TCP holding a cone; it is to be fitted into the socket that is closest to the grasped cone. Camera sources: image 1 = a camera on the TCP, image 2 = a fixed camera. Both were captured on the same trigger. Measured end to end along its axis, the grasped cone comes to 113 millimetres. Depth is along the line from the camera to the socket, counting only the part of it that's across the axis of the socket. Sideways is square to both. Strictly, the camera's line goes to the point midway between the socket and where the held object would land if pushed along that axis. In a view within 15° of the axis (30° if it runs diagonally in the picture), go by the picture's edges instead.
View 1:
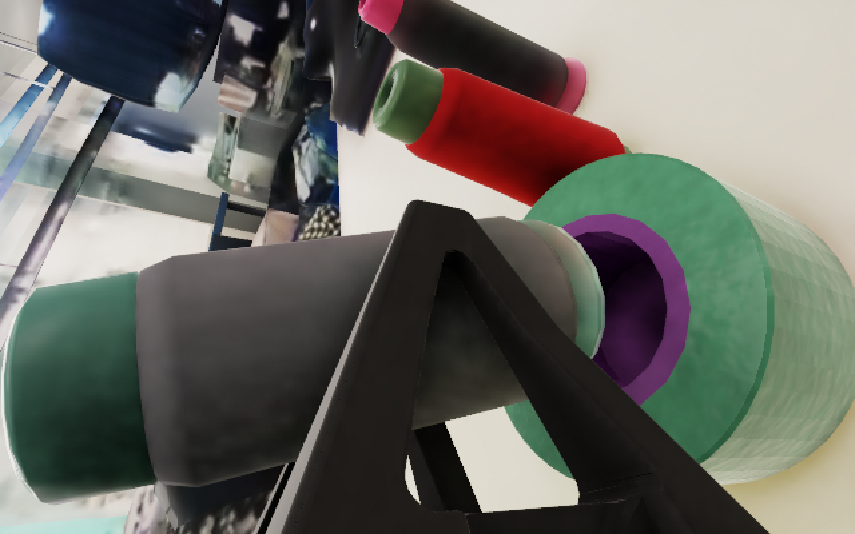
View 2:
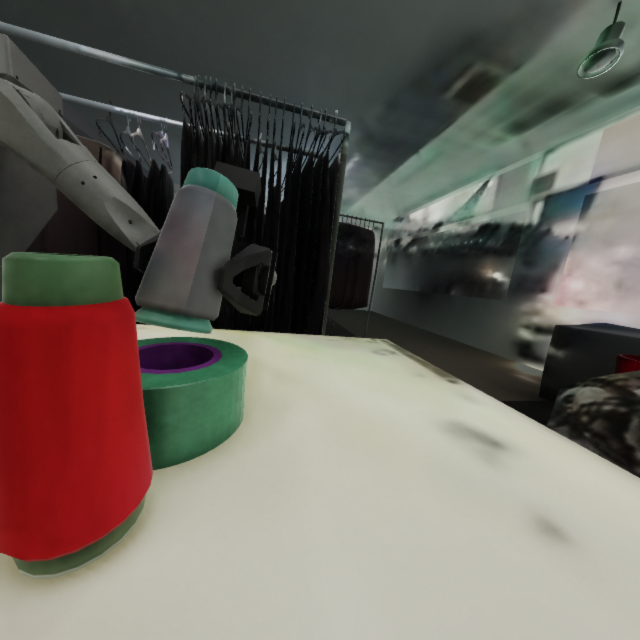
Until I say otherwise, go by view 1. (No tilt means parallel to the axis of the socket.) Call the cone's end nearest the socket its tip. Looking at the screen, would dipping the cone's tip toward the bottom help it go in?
Yes
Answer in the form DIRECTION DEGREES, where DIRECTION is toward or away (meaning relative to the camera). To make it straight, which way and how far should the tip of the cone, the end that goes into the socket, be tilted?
toward 3.1
